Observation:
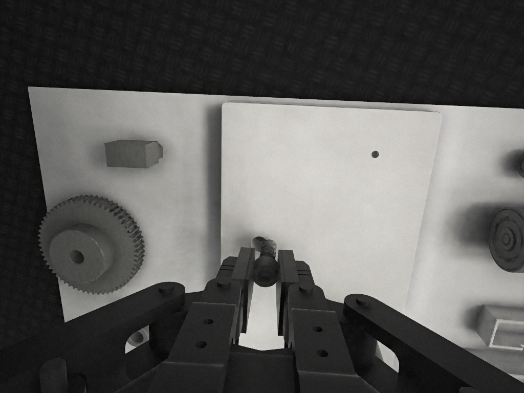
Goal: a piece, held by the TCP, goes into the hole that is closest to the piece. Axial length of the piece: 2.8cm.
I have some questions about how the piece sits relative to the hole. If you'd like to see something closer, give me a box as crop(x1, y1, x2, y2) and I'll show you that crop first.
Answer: crop(210, 190, 310, 290)
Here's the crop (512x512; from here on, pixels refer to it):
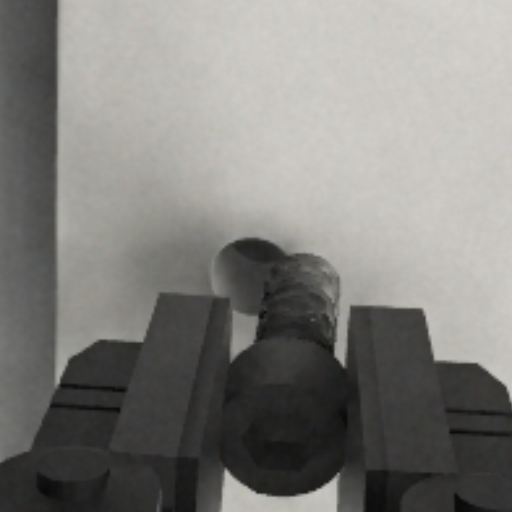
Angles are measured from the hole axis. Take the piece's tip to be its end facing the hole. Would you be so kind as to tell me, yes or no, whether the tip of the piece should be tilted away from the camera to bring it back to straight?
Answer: Yes
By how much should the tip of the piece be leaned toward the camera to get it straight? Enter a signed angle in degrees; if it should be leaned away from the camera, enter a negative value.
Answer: -5°
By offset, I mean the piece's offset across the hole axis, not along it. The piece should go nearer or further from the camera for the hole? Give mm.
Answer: Further, 2.3 mm.
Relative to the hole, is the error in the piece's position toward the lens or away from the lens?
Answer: Toward the lens
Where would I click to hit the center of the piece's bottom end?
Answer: (303, 285)
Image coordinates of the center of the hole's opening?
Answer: (252, 277)
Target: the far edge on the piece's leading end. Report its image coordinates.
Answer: (296, 317)
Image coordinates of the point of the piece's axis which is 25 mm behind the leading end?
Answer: (283, 423)
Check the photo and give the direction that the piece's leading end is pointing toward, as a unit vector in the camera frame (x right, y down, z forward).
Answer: [0.09, -0.36, 0.93]
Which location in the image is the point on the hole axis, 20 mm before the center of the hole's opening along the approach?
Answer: (230, 365)
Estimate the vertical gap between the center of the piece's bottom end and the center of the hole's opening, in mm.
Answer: 4.0 mm
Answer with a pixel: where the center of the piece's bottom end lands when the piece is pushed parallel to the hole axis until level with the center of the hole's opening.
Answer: (305, 269)
